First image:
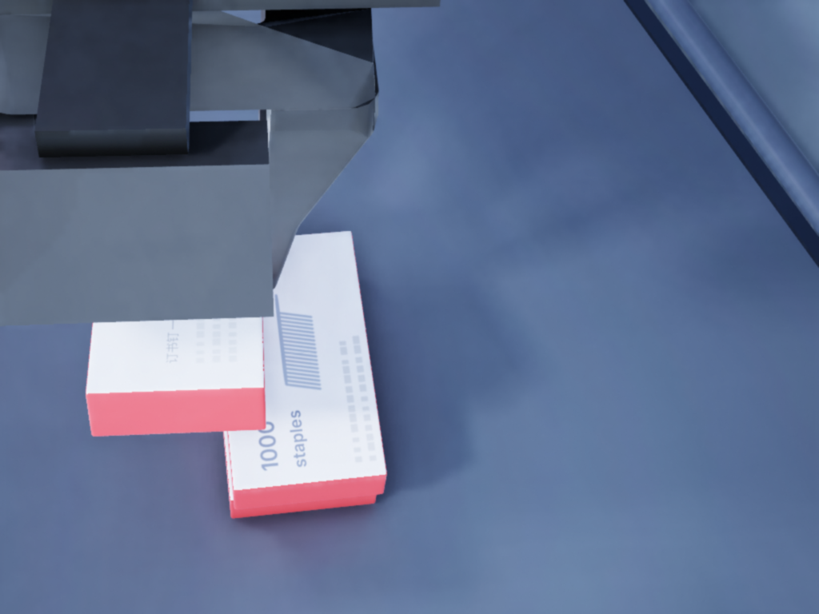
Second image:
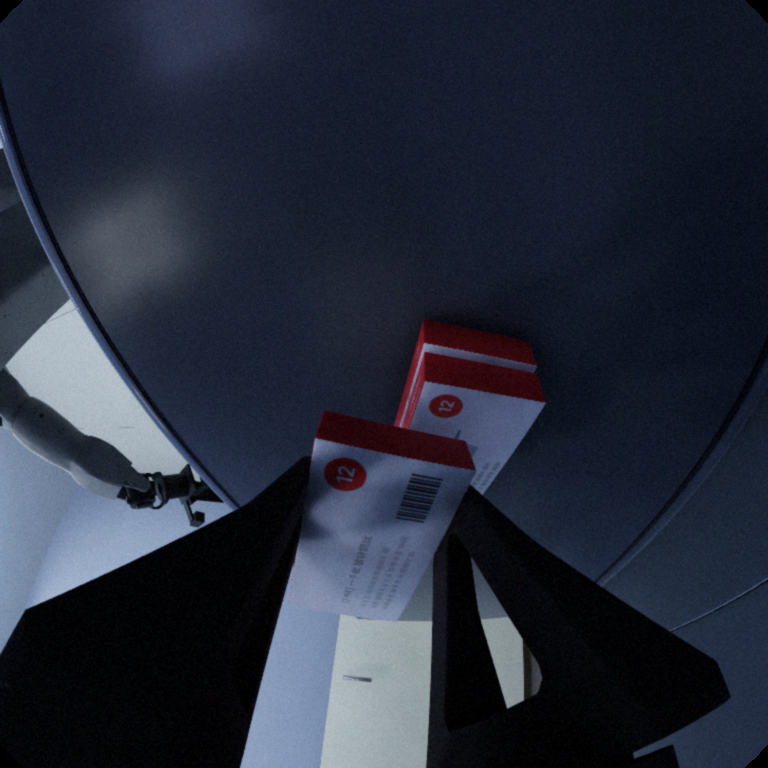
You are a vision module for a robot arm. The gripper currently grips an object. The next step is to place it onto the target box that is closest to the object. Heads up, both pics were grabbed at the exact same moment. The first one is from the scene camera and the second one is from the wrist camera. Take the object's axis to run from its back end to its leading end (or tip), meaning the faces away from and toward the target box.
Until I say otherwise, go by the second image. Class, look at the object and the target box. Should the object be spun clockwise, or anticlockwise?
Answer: anticlockwise
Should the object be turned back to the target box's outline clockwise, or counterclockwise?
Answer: counterclockwise
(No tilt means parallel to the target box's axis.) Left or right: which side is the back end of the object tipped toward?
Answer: Right
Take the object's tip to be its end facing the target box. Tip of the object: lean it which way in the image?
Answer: Right
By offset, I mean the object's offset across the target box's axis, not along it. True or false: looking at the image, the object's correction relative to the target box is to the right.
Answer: True
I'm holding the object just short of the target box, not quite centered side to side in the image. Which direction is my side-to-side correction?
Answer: Rightward.
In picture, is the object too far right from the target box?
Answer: No
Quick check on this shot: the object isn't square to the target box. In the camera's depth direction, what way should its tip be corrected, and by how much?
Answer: Toward the camera, 20°
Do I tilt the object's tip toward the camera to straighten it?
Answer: Yes.
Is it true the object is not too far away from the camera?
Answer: Yes
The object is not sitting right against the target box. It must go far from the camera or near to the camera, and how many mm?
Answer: Far from the camera, by 3.2 mm.
